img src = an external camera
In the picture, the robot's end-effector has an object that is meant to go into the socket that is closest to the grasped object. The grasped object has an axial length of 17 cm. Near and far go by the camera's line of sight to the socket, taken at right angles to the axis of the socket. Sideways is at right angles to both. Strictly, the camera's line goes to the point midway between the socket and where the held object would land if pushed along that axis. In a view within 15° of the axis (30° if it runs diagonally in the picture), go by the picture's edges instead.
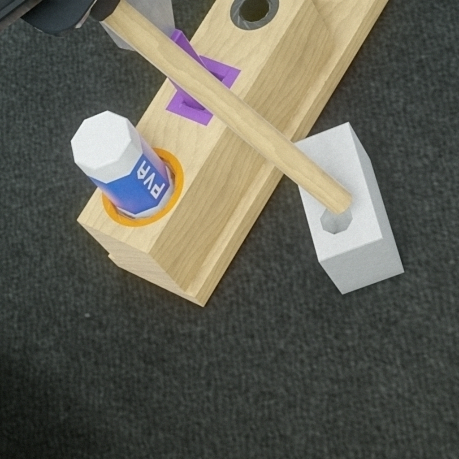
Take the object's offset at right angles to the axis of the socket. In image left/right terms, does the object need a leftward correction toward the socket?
Yes

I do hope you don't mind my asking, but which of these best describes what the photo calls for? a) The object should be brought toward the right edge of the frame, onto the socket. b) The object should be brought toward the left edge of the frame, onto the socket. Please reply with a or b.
b

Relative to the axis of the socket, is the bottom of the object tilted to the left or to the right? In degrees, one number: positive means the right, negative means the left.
14

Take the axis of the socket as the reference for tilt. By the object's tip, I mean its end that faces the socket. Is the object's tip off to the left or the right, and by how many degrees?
The right, 14°

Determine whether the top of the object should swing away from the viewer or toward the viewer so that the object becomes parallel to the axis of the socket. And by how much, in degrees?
23° toward
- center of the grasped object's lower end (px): [342, 203]
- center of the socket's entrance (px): [336, 218]
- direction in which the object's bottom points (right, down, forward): [0.67, 0.52, 0.53]
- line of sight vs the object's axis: 55°
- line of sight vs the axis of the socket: 31°
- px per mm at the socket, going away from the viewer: 2.2
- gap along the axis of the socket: 8.1 mm
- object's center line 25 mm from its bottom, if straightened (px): [324, 174]
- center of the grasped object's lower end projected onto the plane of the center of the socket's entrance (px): [348, 212]
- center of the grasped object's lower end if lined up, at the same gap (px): [330, 209]
